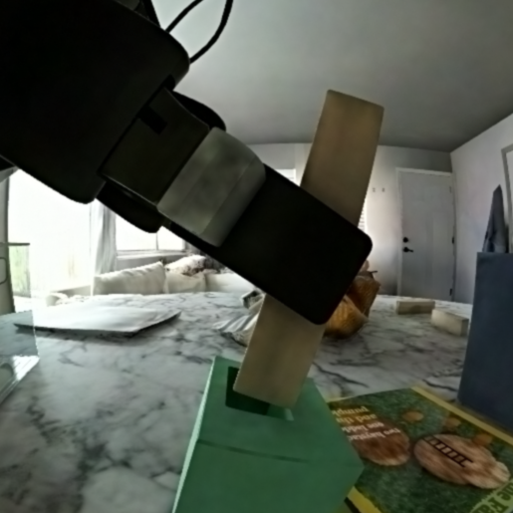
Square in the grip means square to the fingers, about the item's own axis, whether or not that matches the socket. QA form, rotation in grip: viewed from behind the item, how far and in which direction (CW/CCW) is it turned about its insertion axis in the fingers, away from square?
8° CW
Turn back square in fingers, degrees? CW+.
-8°
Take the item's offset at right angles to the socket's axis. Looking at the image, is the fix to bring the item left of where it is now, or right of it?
The fix is to bring it left.
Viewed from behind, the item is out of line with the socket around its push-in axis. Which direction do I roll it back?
Counterclockwise
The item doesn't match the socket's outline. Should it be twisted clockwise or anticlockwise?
anticlockwise
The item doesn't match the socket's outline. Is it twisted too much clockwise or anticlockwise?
clockwise
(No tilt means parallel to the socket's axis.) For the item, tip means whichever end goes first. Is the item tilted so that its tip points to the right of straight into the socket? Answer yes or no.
no
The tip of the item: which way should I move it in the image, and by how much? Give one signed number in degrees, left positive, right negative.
-2°
